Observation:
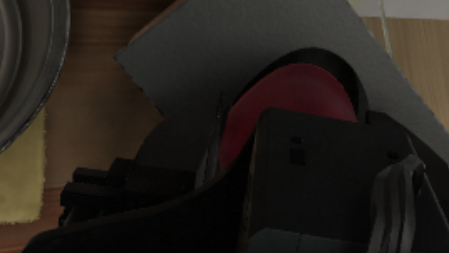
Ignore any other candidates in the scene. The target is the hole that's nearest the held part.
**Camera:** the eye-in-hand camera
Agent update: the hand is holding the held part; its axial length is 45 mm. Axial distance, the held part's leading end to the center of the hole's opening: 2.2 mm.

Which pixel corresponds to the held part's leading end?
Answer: (292, 133)
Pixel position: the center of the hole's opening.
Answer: (303, 121)
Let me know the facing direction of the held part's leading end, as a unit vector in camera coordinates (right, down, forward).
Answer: [-0.08, -0.09, 0.99]
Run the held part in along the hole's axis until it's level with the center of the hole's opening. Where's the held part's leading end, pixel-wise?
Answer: (292, 131)
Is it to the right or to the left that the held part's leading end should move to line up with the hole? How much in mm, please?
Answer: Right, 3.6 mm
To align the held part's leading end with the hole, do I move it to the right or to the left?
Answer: Right
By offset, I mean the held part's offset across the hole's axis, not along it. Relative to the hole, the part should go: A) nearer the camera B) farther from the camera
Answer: A
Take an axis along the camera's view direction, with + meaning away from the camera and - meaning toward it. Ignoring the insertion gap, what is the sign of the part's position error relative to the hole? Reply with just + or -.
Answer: +
